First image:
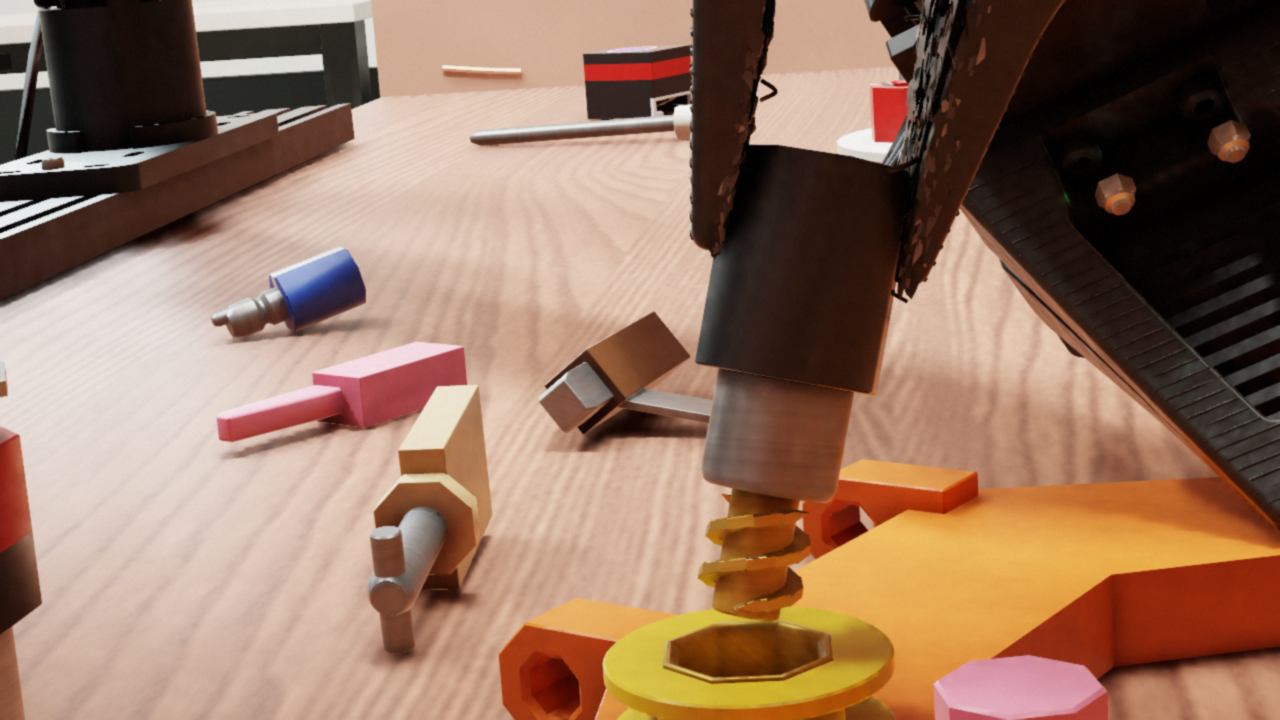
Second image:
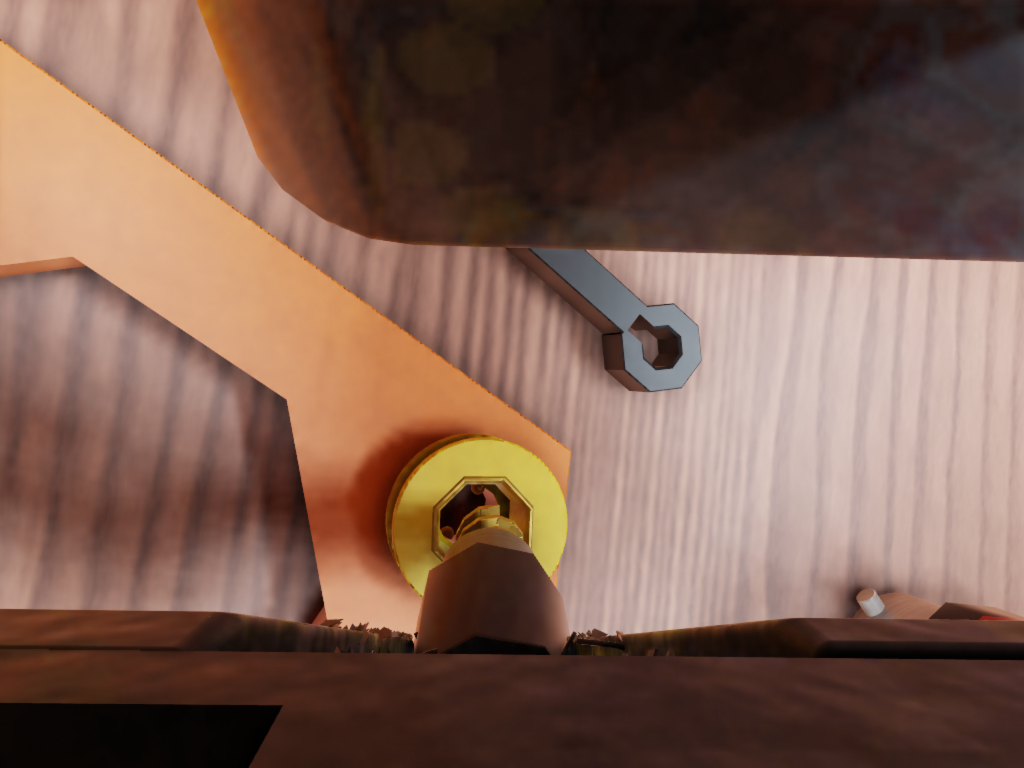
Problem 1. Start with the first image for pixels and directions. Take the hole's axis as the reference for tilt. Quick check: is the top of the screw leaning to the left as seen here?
No.

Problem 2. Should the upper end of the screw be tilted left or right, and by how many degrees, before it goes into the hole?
Left, 14 degrees

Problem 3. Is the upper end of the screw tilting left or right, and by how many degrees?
Right, 14 degrees

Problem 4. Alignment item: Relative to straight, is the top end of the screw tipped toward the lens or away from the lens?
The top end is tipped 13° away from the lens.
